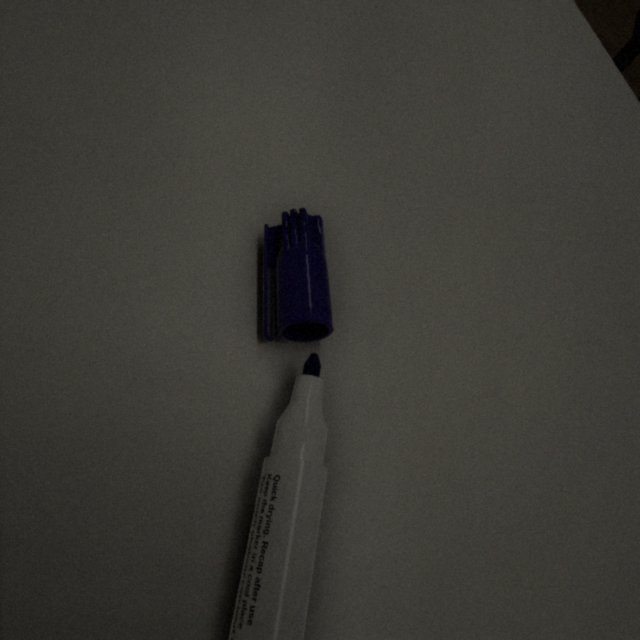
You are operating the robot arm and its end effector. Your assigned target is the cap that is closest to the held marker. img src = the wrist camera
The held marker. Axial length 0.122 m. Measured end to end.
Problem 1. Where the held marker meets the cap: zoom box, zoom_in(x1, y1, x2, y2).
zoom_in(210, 290, 440, 520)
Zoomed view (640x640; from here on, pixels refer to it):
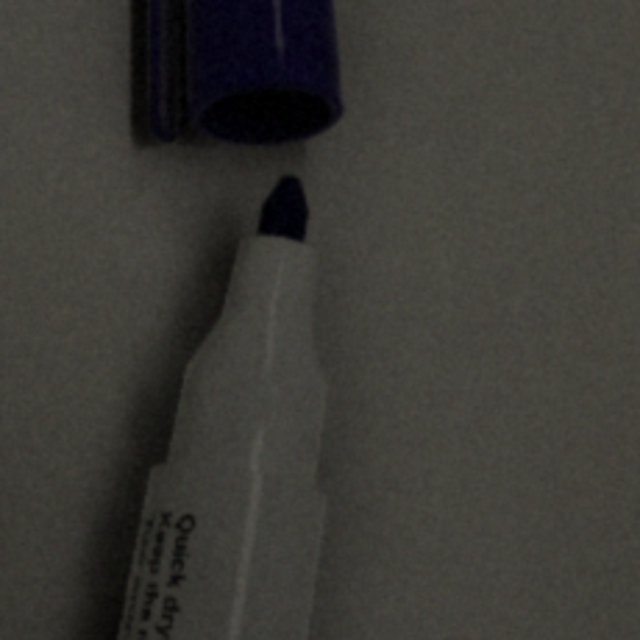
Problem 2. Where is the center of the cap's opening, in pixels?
(266, 116)
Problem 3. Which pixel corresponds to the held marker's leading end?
(291, 175)
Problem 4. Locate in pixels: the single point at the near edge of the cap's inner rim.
(264, 88)
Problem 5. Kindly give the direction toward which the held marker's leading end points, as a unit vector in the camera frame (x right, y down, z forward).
[0.15, -0.88, 0.45]
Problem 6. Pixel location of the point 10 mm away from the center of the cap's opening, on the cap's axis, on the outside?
(272, 210)
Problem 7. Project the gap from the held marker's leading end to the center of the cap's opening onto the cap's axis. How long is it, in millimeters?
8.6 mm
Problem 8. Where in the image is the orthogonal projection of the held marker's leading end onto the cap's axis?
(271, 197)
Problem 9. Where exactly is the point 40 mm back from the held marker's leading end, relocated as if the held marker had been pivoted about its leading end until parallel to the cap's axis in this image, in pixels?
(322, 635)
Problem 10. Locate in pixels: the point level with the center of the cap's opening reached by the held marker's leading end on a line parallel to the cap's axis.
(285, 92)
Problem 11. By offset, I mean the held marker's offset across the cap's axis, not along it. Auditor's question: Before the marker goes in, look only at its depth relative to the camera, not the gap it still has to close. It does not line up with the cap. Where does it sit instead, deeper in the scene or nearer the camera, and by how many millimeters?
Nearer the camera, 5.4 mm
